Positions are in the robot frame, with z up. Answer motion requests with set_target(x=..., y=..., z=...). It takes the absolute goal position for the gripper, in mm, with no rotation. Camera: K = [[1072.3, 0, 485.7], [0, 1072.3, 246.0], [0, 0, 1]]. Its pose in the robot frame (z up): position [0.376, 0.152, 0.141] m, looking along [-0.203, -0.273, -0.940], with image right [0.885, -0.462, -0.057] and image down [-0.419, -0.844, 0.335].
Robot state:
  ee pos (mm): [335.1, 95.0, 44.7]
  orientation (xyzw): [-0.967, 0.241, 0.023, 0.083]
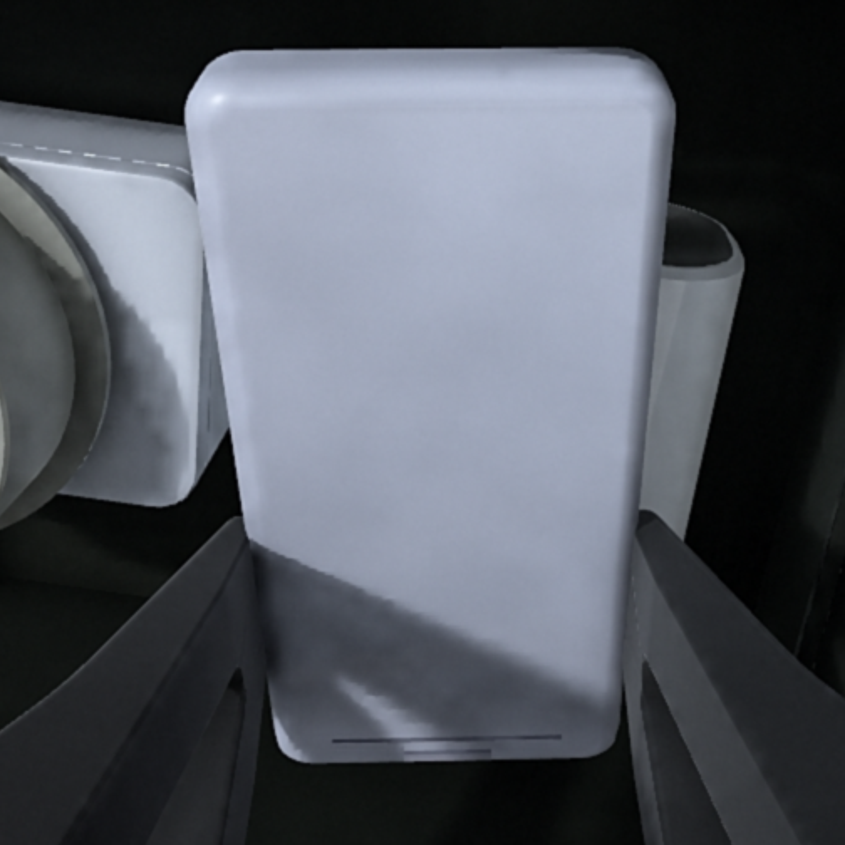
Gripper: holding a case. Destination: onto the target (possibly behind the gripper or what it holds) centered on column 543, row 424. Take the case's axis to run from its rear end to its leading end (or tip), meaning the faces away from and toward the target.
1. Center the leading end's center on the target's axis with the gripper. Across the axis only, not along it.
set_target(x=341.0, y=84.5, z=44.7)
